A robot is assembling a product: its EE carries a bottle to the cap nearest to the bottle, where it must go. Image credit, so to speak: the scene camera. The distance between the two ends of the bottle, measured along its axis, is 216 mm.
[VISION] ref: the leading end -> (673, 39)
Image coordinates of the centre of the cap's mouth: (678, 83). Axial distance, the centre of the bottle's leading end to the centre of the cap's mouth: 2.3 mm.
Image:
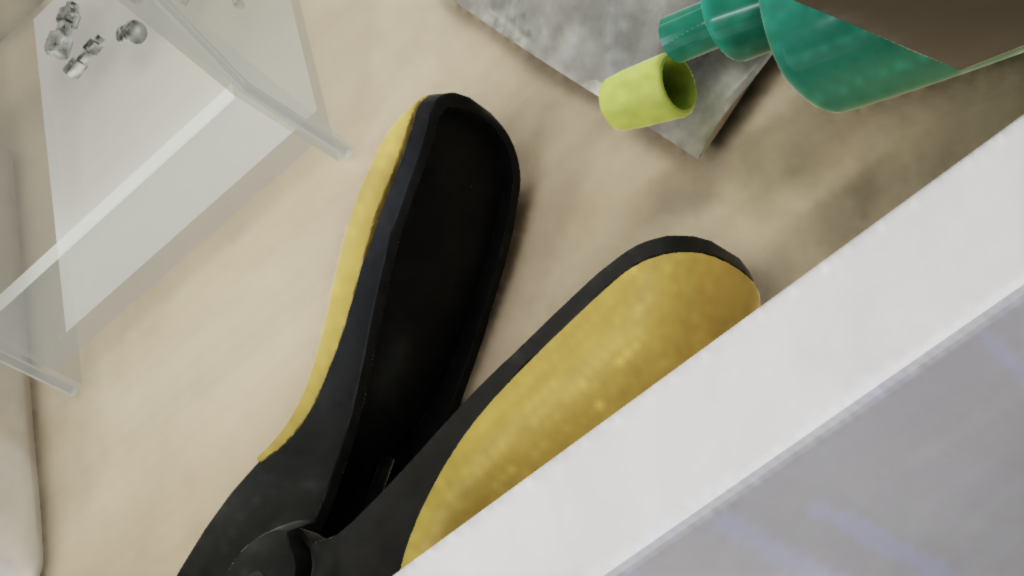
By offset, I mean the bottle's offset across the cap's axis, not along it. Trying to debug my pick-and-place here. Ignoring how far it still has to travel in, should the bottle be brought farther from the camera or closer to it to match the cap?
Farther

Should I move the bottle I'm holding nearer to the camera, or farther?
I should move it farther.

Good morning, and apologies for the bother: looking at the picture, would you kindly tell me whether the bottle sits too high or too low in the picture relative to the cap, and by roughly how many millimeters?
Too high, by 7.6 mm

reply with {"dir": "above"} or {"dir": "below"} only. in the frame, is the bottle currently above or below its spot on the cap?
{"dir": "above"}

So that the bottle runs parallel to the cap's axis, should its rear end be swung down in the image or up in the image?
Down

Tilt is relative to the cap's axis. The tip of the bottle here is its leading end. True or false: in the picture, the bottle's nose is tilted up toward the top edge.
False

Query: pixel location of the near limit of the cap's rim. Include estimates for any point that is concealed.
(664, 88)

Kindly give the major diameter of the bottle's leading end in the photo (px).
49

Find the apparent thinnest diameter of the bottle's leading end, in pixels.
25

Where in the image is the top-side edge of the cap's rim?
(670, 57)

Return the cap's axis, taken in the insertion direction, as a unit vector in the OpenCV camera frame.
[-0.75, 0.20, 0.63]

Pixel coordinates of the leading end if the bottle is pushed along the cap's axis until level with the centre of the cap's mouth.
(662, 43)
